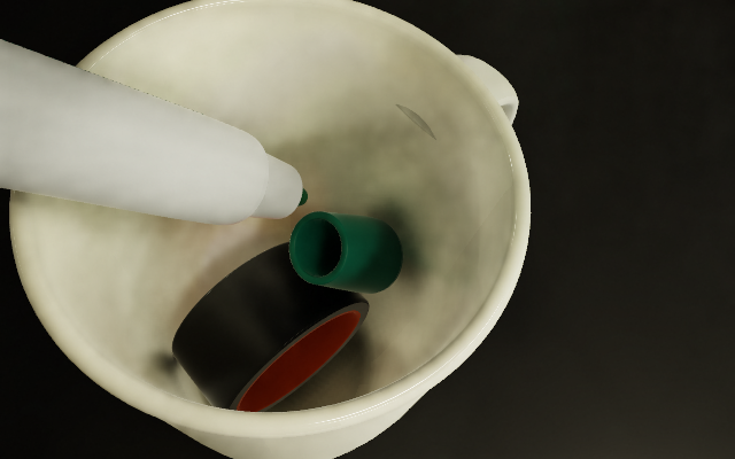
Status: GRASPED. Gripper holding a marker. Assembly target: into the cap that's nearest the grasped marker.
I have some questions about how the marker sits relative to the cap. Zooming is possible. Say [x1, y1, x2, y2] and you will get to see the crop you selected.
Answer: [150, 10, 430, 290]
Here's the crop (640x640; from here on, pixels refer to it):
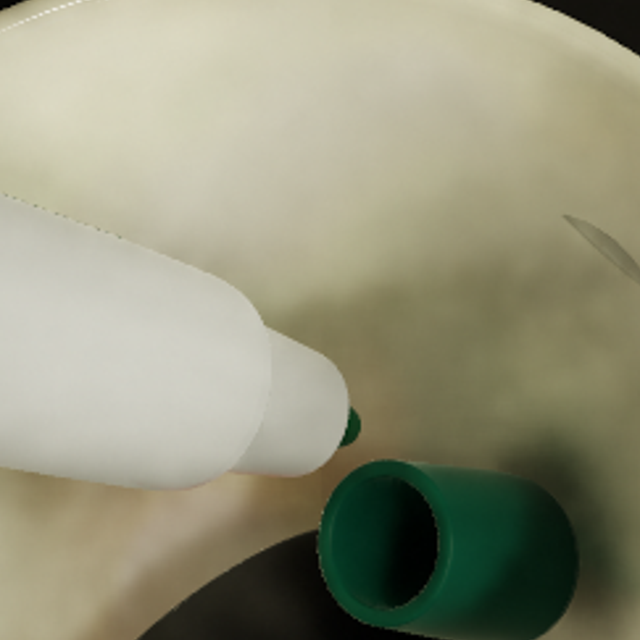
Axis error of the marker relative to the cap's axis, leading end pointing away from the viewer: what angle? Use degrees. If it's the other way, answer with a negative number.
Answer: 3
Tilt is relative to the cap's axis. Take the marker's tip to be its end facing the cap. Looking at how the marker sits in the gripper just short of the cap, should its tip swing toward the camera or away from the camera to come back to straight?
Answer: Its tip should swing 3° toward the camera.
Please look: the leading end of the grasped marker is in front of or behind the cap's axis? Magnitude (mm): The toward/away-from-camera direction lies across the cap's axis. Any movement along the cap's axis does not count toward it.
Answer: in front, 1 mm
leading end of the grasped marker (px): (348, 427)
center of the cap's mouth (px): (380, 542)
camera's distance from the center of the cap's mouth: 14.7 cm
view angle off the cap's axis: 38°
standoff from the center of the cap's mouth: 10 mm
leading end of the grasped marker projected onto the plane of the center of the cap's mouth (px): (414, 444)
